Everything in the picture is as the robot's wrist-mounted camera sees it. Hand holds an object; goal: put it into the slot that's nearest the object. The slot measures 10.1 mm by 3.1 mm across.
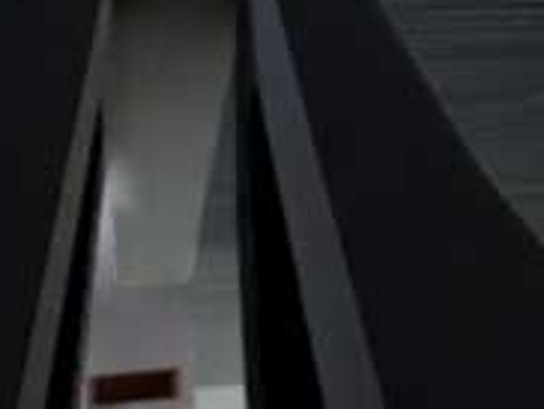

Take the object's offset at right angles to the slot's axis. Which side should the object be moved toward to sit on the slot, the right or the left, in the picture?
left
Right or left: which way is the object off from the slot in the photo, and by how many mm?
Right, 0.7 mm
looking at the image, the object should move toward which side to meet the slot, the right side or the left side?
the left side
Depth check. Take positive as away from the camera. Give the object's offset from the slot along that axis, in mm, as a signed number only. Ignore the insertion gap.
-3.6
